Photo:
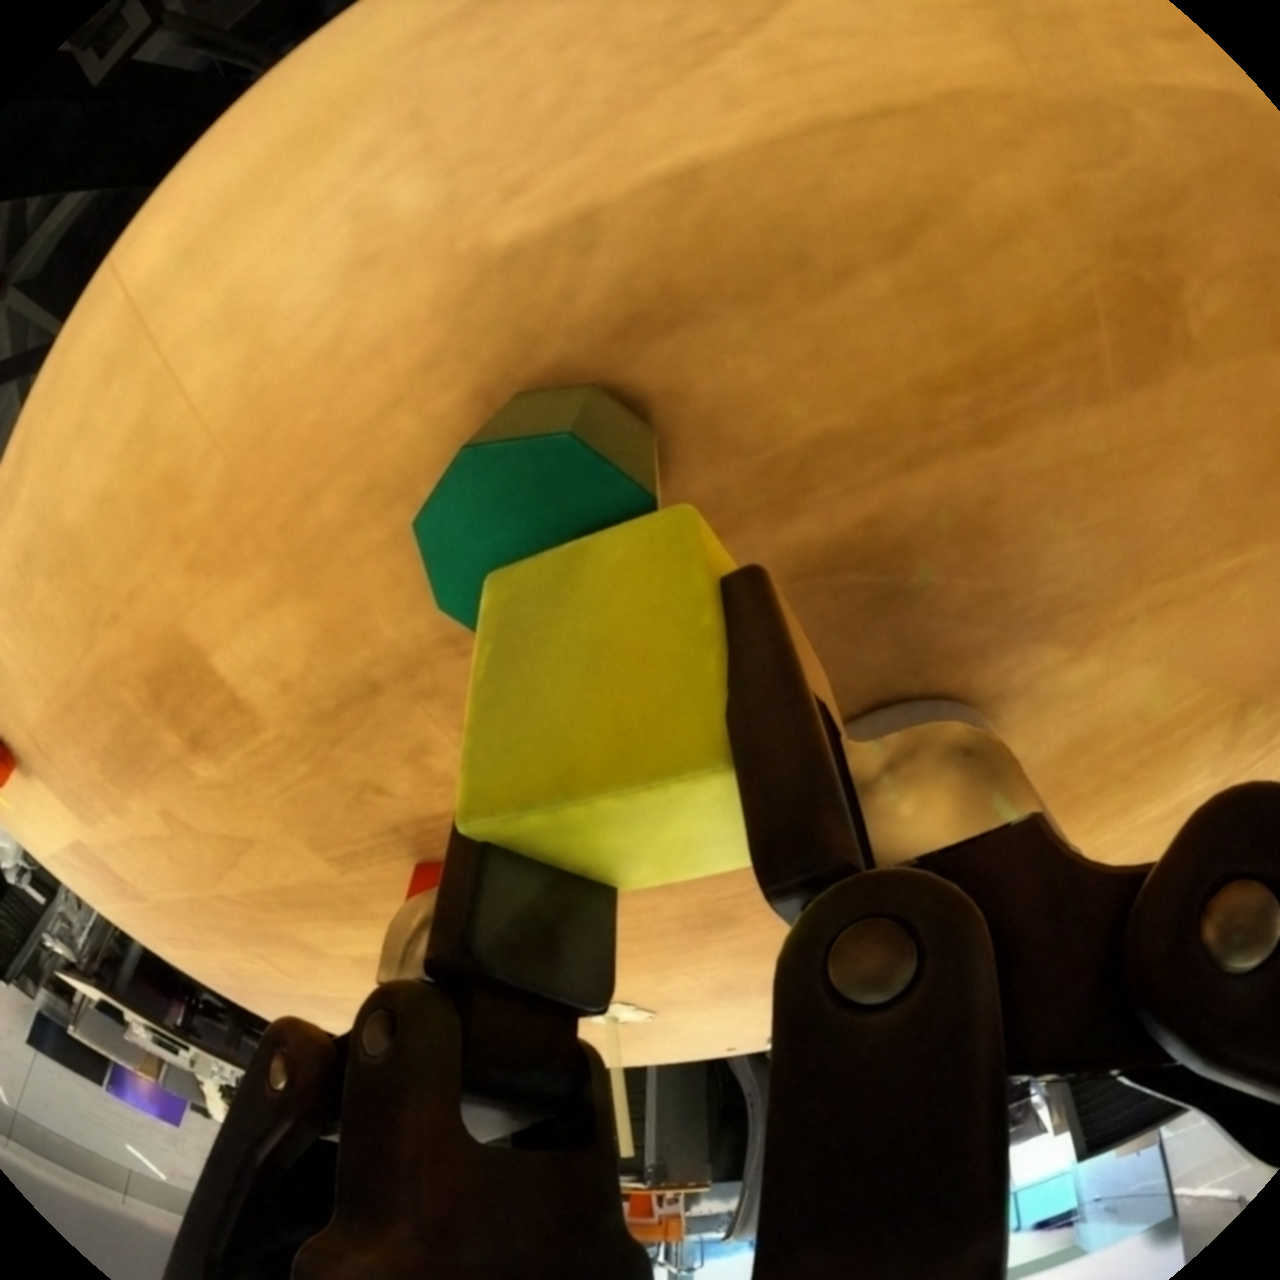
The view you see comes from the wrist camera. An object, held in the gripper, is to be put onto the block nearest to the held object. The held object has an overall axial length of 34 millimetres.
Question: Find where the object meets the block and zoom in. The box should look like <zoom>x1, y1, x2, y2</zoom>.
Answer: <zoom>380, 370, 1140, 1130</zoom>
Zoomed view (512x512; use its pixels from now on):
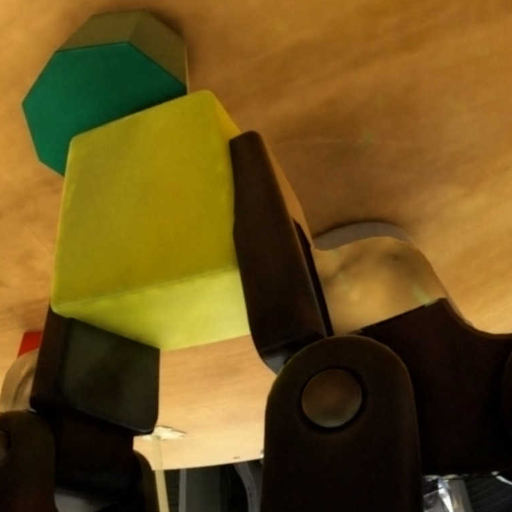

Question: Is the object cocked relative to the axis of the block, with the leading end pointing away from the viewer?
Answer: No

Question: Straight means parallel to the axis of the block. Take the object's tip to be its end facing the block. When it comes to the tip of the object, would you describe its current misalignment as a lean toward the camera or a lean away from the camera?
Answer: Toward

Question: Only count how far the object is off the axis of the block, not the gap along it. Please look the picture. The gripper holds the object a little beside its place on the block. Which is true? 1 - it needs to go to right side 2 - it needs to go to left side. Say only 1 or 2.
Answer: 2

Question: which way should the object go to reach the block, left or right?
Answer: left

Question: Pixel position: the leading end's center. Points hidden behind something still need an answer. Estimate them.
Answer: (175, 156)

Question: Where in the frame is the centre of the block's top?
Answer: (105, 126)

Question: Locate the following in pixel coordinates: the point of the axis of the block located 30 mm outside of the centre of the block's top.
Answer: (75, 216)

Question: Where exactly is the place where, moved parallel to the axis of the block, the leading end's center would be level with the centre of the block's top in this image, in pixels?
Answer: (176, 133)

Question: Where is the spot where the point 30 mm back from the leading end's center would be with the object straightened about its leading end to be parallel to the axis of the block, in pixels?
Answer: (172, 271)
